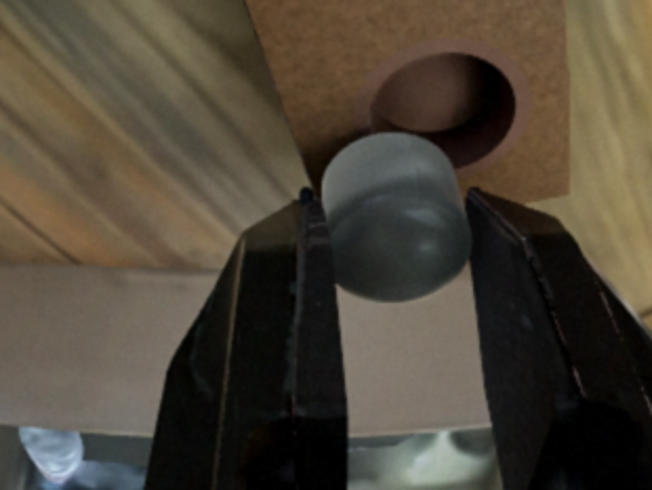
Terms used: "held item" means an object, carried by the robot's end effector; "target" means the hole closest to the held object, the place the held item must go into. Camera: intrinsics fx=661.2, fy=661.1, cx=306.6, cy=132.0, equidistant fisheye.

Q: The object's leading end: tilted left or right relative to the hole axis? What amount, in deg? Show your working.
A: Leading end at (388, 187)
10 mm back along its center line: (394, 227)
If it were straight, that would be at (393, 232)
The difference has a component of 1.7 px right
At about 6.6 px/mm, that's 1.7 / 6.6 = 0.3 mm
Its back end leans asin(0.3 / 10) = 2° that way, so its leading end points left
Answer: Left, 2 degrees
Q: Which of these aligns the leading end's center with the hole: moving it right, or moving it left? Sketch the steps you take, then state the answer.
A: Leading end at (388, 187), hole at (443, 116)
Gap along the axis ≈ 3.8 mm
Pushed straight in, it lands at (387, 171)
Its miss has a component of 64.9 px left
Scale that way ≈ 6.17 px/mm
Offset = 64.9 / 6.17 = 10.5 mm
Answer: Right
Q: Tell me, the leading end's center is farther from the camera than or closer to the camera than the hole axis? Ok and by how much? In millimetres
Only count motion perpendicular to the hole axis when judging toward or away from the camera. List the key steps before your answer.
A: Leading end at (388, 187), hole at (443, 116)
Gap along the axis ≈ 3.8 mm
Pushed straight in, it lands at (387, 171)
Its miss has a component of 45.1 px farther from the camera
Scale that way ≈ 4.69 px/mm
Offset = 45.1 / 4.69 = 9.6 mm
Answer: Farther, 9.6 mm
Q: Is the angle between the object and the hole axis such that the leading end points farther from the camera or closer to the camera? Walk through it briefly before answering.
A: Leading end at (388, 187)
10 mm back along its center line: (394, 227)
If it were straight, that would be at (393, 232)
The difference has a component of 5.3 px closer to the camera
At about 4.44 px/mm, that's 5.3 / 4.44 = 1.2 mm
Its back end leans asin(1.2 / 10) = 7° that way, so its leading end points farther from the camera
Answer: Farther
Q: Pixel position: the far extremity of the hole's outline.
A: (450, 170)
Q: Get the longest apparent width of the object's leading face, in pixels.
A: 134 px
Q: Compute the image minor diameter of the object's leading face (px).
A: 107 px
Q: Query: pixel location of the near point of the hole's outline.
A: (434, 53)
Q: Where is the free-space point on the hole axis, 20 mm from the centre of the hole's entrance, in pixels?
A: (464, 207)
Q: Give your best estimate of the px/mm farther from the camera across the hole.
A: 5.0
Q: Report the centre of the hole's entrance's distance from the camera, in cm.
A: 10.4 cm
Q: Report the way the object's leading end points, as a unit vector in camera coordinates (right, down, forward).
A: [0.02, -0.53, 0.85]
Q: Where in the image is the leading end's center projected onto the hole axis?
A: (446, 131)
